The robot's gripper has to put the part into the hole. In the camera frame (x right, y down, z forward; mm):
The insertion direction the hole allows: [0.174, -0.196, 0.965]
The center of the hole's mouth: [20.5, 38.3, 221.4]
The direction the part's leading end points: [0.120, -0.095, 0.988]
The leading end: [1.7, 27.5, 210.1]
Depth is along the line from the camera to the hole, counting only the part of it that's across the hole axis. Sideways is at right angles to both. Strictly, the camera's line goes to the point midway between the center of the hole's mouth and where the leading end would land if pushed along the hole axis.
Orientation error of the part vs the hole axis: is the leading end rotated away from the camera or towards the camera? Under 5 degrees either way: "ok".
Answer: Away
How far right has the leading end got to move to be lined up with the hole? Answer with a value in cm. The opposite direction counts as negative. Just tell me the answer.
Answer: 2.01
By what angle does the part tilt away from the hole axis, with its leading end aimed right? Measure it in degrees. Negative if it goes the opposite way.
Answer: -1
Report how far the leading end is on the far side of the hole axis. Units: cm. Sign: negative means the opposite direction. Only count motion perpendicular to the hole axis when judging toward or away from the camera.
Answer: -0.69
